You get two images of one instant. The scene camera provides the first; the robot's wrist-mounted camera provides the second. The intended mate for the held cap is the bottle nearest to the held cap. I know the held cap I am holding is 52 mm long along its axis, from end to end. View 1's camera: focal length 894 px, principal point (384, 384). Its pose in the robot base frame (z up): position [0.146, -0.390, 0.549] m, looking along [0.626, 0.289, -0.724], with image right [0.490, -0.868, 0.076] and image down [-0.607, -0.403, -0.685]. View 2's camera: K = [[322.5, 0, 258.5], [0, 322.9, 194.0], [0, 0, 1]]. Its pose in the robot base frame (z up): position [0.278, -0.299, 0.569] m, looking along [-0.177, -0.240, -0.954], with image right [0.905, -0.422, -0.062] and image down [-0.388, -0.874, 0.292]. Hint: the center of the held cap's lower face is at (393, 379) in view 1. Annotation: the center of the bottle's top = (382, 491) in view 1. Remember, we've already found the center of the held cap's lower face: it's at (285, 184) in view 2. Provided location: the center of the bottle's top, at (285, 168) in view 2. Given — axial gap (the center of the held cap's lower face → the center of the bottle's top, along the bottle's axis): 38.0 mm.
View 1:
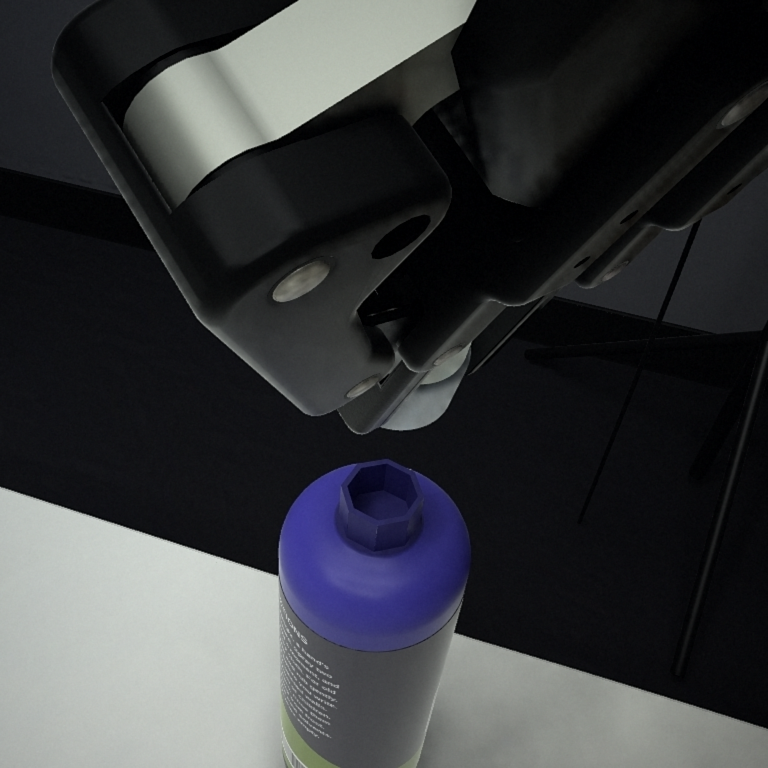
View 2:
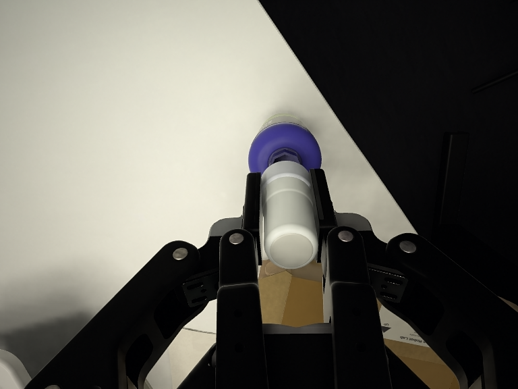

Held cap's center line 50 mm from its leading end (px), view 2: (291, 248)
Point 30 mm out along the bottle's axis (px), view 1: (393, 407)
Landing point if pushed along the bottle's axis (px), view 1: (379, 489)
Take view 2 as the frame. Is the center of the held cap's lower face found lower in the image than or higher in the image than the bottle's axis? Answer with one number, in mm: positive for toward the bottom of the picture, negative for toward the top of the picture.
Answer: -1
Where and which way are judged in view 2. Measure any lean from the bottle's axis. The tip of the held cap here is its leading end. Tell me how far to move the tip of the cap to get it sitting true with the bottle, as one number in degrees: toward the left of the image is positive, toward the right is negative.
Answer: -2°
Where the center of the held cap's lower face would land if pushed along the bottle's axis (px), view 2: (284, 167)
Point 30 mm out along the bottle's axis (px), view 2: (286, 181)
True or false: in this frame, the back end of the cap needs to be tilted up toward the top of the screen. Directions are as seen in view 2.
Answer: True
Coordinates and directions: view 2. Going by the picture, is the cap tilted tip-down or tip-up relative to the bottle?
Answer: tip-up
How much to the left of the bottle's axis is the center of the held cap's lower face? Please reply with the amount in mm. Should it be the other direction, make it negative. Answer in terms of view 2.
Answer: 0
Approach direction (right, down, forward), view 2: [0.06, -0.29, 0.95]
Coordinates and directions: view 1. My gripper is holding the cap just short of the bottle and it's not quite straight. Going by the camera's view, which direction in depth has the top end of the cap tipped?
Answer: Toward the camera
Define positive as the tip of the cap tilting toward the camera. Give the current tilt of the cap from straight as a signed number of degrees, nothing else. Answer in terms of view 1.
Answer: -8
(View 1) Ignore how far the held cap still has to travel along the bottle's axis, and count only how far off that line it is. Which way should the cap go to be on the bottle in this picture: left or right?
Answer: right
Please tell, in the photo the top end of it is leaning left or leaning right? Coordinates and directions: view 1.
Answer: right
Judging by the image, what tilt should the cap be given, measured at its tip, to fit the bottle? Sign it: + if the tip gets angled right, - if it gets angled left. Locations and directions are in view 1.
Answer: 9°
